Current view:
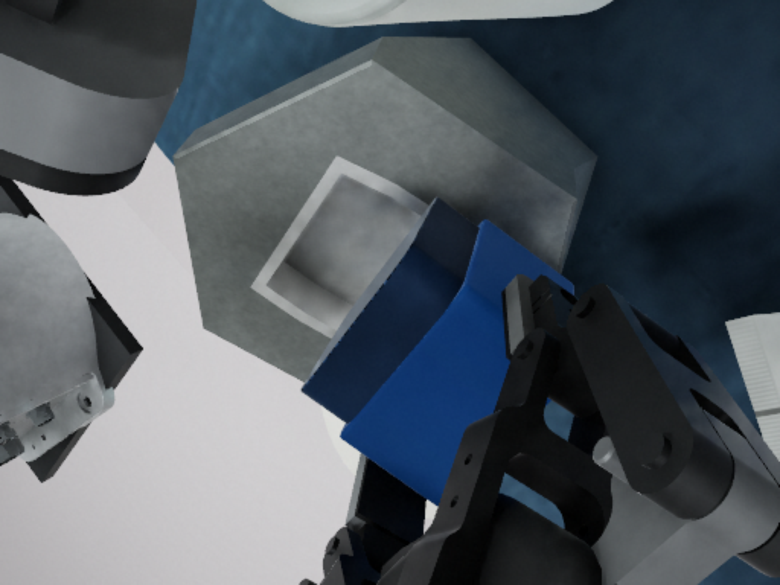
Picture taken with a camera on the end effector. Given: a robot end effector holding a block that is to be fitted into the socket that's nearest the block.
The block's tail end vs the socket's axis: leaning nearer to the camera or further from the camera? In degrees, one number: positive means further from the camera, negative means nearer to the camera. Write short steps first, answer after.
Leading end at (453, 300)
50 mm back along its center line: (433, 369)
If it were straight, that would be at (441, 402)
The difference has a component of 27.1 px nearer to the camera
At about 2.33 px/mm, that's 27.1 / 2.33 = 11.6 mm
Its tail end leans asin(11.6 / 50) = 13° that way, so its leading end points further from the camera
So: -13

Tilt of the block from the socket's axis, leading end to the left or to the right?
right
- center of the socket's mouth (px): (367, 272)
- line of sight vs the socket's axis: 38°
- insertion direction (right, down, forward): [0.15, -0.61, 0.78]
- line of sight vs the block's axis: 25°
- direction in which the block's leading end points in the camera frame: [0.21, -0.40, 0.89]
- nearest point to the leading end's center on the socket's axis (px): (361, 292)
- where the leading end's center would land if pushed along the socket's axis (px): (456, 281)
